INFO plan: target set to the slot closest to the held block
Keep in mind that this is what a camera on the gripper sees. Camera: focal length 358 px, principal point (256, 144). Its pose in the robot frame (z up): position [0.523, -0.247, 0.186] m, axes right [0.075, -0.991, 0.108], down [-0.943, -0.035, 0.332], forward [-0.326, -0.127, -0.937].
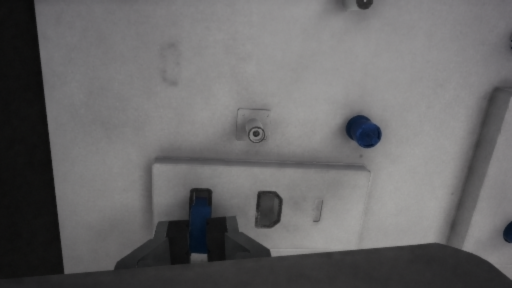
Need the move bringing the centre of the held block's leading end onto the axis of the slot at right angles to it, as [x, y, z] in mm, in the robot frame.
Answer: [0.2, -0.5, 0.0]
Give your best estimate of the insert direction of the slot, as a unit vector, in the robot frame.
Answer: [0.00, 0.00, -1.00]
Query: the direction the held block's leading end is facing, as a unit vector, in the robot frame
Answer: [0.09, 0.03, -1.00]
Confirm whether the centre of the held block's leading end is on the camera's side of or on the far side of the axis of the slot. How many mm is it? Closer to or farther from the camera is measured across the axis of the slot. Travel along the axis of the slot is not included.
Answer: 0.2 mm to the far side
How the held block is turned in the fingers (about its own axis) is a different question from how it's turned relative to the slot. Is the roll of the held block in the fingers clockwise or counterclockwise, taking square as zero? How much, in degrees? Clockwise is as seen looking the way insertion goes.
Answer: 9° clockwise
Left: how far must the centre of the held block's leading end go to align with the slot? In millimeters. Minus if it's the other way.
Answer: -0.5
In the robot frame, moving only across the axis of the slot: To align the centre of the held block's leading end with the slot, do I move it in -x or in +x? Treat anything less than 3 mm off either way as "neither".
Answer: neither
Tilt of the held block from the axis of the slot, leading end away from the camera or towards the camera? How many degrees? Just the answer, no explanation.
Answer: 5° towards
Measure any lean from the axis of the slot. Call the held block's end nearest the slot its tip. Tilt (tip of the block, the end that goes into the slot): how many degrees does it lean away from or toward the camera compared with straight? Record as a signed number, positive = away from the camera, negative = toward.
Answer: -5°
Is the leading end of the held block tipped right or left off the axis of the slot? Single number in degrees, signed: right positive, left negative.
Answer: -2
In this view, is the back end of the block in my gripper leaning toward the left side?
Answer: No
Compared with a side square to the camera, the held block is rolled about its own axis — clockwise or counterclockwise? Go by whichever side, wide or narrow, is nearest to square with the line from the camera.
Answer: Clockwise
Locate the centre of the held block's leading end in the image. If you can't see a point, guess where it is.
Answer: (199, 211)
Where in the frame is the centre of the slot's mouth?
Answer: (200, 208)
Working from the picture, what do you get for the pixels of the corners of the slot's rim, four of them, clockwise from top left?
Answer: (193, 191), (208, 192), (207, 224), (192, 224)
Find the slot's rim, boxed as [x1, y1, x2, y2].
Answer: [192, 191, 208, 224]
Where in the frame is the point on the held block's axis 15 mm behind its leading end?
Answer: (198, 229)
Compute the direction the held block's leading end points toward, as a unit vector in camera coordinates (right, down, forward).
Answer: [-0.13, -0.42, 0.90]
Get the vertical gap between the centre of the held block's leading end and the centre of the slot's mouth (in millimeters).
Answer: 2.4
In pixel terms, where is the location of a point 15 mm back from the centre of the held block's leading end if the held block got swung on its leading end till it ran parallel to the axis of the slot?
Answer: (198, 226)
